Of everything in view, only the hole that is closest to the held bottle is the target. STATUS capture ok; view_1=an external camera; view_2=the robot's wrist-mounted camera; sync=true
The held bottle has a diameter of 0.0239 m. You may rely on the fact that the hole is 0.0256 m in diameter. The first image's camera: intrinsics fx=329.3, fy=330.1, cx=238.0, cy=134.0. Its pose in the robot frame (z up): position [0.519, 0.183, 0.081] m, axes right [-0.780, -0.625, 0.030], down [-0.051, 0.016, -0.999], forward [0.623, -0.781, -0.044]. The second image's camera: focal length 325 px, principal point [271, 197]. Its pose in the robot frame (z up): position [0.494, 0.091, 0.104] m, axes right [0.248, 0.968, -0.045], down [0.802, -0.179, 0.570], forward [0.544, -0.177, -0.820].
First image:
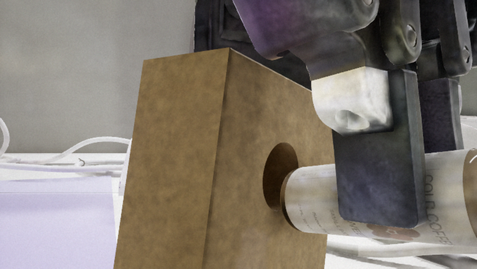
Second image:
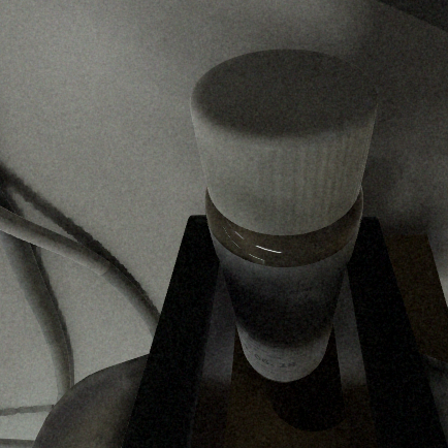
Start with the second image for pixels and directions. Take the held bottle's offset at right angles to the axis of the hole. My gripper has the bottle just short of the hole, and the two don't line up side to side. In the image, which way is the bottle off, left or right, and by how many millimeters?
Left, 4 mm
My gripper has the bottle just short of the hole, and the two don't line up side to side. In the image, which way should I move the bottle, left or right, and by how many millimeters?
Right, 4 mm
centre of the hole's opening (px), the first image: [282, 176]
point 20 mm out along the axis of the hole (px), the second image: [296, 332]
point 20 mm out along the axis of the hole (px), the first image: [333, 184]
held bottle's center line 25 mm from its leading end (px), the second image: [283, 299]
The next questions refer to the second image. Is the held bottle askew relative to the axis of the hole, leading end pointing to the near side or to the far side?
far side
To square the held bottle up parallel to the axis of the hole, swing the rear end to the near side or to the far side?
far side
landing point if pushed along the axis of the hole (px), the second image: [287, 346]
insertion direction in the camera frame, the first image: [-0.78, -0.05, 0.62]
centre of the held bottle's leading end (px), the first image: [299, 199]
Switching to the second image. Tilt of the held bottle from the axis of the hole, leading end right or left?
left
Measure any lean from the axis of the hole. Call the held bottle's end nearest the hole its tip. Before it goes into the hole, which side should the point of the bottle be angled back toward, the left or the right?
It should be angled back toward the right.
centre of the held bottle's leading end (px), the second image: [284, 338]
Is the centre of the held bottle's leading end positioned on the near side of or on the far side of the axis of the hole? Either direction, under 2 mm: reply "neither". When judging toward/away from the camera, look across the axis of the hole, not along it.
far side
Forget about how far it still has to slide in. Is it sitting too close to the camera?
No
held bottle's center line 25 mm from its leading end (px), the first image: [357, 198]
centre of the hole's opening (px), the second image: [312, 375]
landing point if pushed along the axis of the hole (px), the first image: [290, 197]
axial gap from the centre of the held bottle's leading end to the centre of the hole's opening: 4 mm
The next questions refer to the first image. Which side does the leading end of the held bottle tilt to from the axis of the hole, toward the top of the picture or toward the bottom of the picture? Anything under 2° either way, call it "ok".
down
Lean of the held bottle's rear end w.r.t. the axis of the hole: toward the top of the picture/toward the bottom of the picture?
up
